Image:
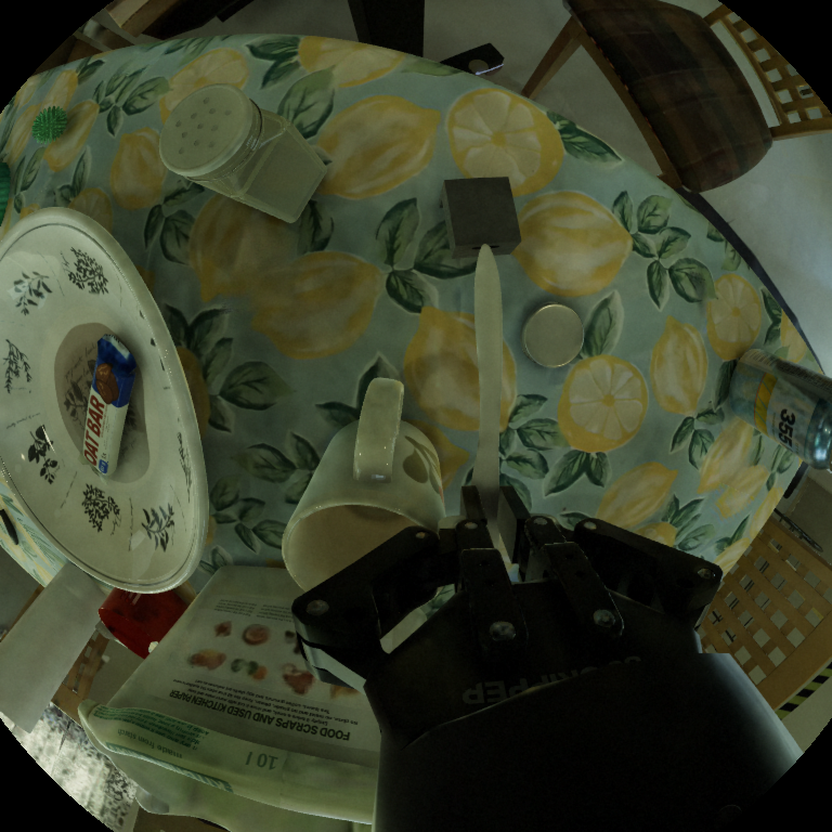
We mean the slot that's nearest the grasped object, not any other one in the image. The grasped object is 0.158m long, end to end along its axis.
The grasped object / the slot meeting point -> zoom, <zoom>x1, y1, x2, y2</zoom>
<zoom>430, 210, 540, 320</zoom>
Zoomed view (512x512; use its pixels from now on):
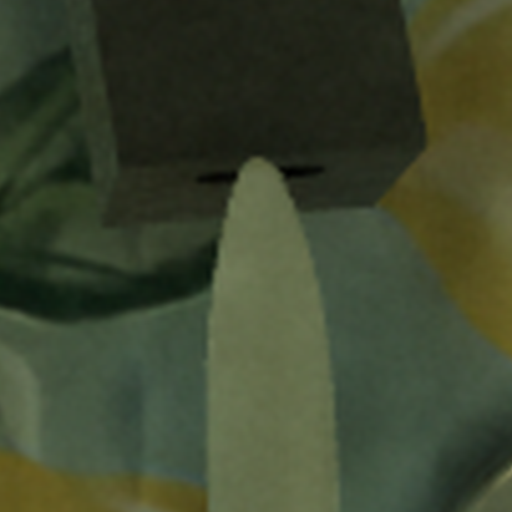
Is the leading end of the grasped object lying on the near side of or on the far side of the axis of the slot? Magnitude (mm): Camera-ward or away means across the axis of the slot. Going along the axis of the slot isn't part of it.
near side, 9.9 mm
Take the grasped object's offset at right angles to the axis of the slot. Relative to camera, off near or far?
Near
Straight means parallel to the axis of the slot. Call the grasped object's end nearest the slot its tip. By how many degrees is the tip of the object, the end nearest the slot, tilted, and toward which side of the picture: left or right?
6° to the right
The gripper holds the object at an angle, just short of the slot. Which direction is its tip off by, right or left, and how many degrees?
Right, 6 degrees
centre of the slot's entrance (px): x=259, y=174
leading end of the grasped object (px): x=257, y=158
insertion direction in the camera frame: [-0.13, -0.98, -0.17]
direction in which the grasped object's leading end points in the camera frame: [-0.04, -0.98, -0.19]
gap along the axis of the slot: 1.1 mm
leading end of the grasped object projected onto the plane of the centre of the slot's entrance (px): x=255, y=147
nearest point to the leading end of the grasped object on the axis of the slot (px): x=260, y=184
